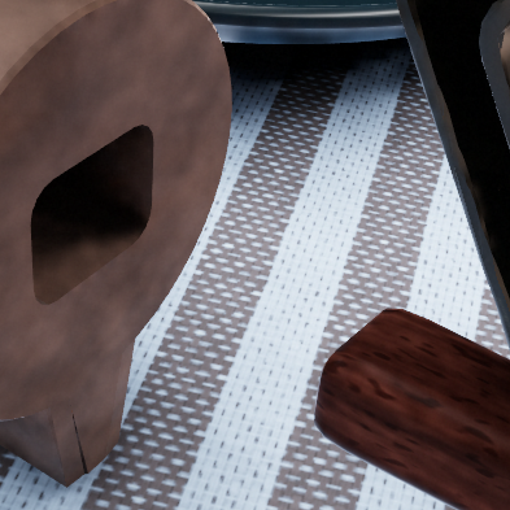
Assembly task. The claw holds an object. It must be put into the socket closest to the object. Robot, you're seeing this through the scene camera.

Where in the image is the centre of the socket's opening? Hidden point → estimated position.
(95, 214)
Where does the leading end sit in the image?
(347, 363)
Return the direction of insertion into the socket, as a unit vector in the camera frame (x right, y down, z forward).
[-0.83, -0.41, 0.37]
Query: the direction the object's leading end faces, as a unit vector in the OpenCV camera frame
[-0.83, -0.40, 0.40]
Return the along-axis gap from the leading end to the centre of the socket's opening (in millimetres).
33.3
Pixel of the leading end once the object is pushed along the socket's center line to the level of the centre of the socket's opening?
(99, 231)
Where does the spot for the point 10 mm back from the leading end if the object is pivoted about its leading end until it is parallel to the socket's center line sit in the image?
(431, 408)
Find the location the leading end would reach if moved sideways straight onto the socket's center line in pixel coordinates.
(347, 346)
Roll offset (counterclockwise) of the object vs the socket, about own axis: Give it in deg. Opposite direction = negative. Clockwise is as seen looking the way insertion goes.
-7
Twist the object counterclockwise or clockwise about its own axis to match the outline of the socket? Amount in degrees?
7° counterclockwise
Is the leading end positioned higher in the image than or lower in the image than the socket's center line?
lower
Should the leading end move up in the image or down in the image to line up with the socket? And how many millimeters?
1.5 mm up
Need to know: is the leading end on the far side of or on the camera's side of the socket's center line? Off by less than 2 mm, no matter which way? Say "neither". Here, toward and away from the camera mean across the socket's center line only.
far side
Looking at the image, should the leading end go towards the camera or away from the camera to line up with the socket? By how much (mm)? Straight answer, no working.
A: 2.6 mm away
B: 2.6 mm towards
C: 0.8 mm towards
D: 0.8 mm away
B
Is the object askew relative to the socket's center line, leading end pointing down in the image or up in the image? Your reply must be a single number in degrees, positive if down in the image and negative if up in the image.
+1
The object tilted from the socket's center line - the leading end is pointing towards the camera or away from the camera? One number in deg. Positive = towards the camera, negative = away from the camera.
-1
